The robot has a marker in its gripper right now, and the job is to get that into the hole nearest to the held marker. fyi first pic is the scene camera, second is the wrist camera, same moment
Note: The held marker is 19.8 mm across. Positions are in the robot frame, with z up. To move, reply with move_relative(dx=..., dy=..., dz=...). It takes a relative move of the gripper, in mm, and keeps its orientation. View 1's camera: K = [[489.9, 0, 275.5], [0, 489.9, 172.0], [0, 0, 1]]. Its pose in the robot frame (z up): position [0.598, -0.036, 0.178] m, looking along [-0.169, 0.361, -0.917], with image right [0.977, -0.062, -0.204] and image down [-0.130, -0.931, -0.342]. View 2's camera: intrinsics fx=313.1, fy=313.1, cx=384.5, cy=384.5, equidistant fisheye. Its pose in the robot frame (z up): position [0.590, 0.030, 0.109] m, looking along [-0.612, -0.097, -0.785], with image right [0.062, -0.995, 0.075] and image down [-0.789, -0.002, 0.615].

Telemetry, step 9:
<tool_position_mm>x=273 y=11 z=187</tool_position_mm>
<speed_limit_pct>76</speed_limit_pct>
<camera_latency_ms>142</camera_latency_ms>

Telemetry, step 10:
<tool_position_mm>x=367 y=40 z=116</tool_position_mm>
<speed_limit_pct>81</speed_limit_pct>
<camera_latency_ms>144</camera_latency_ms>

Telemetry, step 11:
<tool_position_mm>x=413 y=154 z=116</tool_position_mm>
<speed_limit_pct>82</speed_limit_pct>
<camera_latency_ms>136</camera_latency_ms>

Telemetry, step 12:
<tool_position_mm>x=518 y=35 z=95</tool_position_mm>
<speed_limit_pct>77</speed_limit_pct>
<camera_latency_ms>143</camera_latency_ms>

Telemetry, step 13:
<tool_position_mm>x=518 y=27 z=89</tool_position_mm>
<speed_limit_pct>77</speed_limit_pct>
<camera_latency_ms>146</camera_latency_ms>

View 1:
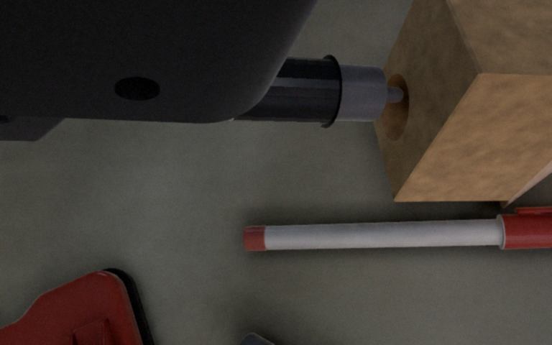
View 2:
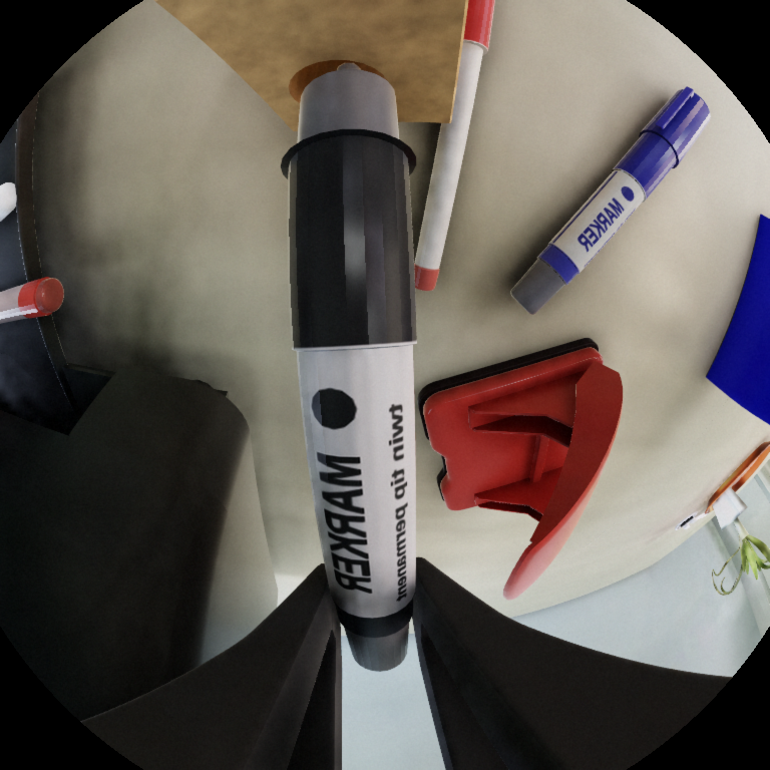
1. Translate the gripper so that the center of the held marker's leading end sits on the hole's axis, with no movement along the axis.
move_relative(dx=-4, dy=2, dz=-11)

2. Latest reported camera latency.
146 ms
